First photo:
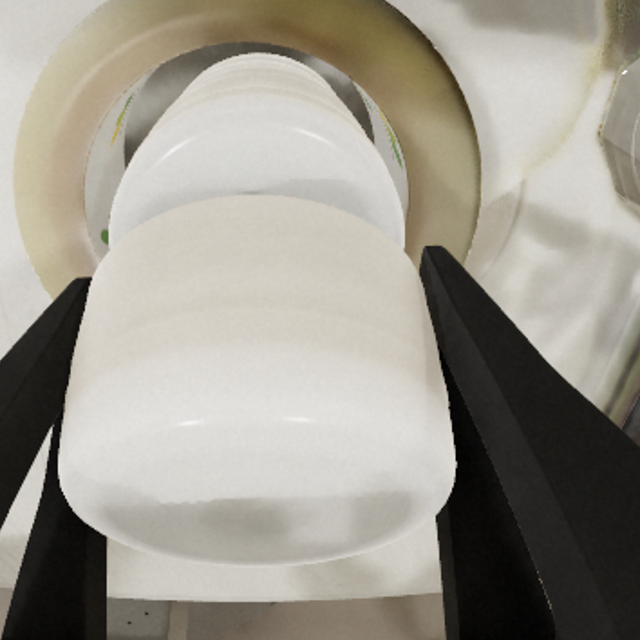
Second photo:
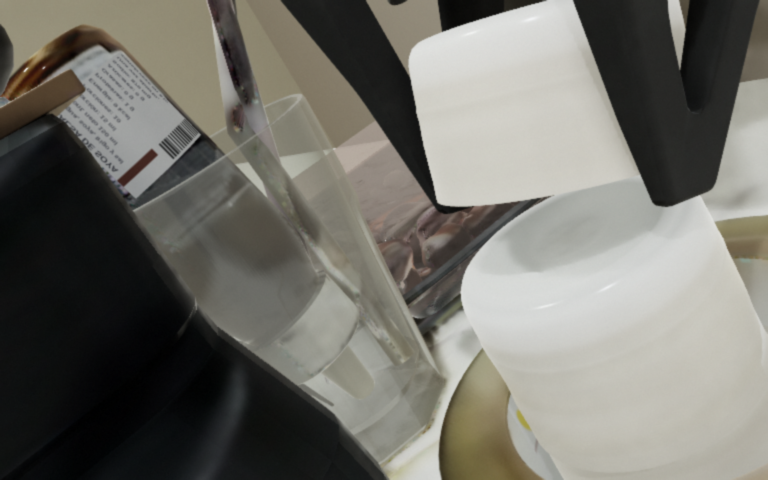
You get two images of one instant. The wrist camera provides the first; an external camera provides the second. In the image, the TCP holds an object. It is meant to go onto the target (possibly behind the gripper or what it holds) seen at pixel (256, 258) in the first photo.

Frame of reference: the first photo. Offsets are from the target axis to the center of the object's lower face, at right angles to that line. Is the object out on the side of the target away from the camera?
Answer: Yes
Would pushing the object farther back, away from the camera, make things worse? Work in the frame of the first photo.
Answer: Yes
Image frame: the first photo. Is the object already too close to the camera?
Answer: No
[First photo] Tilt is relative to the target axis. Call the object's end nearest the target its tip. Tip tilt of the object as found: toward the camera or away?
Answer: As found, the tip is tilted 18.8° toward the camera.
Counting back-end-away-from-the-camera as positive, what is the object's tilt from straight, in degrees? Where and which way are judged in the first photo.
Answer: 18.8 degrees
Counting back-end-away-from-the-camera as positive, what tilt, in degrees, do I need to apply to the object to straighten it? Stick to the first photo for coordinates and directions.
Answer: -18.8 degrees
